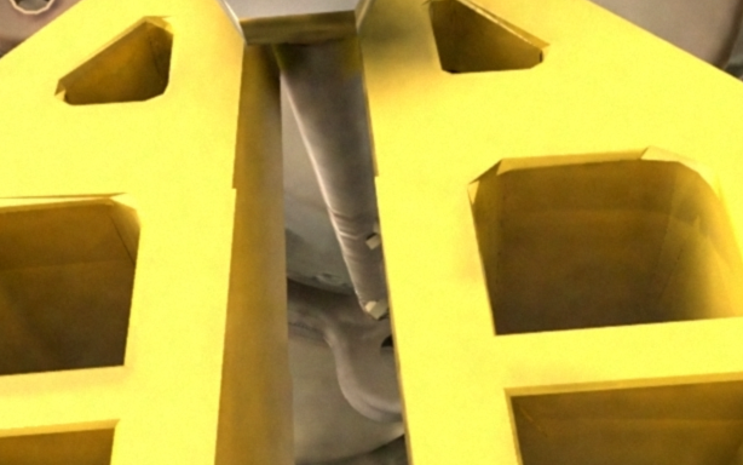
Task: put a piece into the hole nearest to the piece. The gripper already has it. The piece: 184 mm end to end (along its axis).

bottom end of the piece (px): (379, 303)
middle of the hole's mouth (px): (398, 351)
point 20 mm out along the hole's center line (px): (419, 325)
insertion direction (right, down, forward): [-0.14, 0.32, 0.94]
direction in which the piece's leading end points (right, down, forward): [0.03, 0.20, 0.98]
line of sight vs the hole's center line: 15 degrees
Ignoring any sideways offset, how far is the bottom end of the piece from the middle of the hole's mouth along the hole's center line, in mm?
Hard to tell from nearly end-on: about 12 to 42 mm. A side view would help.
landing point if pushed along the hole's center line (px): (356, 337)
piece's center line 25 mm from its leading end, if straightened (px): (406, 261)
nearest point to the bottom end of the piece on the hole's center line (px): (423, 318)
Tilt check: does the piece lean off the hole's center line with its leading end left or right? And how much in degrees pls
right, 10 degrees
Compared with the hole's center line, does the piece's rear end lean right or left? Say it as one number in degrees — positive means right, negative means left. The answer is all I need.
-10
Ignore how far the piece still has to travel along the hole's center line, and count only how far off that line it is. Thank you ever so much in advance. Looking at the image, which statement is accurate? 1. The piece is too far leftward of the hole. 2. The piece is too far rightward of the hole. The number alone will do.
1
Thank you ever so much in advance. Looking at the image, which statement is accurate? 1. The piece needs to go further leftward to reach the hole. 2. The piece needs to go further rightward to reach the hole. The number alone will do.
2
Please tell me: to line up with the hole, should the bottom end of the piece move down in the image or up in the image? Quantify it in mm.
down, 2 mm
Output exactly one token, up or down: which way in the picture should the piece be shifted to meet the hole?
down
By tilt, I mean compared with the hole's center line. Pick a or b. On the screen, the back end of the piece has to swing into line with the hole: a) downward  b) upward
b
